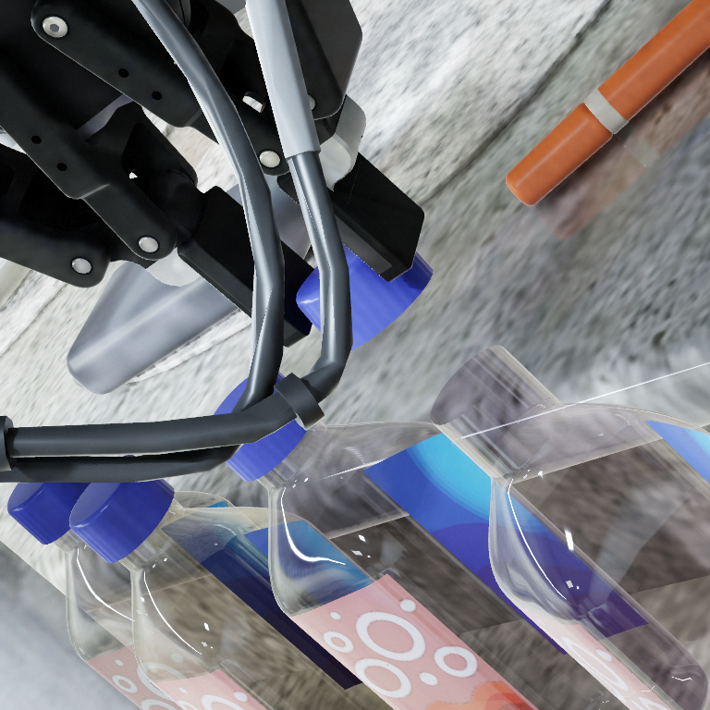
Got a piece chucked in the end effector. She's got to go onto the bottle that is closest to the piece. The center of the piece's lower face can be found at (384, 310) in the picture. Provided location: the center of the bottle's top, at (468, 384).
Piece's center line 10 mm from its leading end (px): (357, 279)
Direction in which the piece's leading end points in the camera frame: [0.65, 0.73, 0.22]
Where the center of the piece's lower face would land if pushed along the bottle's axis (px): (466, 387)
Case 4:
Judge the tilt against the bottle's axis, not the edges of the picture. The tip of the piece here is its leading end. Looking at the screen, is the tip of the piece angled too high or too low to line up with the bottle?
Too low
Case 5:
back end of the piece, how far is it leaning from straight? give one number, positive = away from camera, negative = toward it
+5°
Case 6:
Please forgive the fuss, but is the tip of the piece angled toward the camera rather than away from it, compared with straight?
Yes
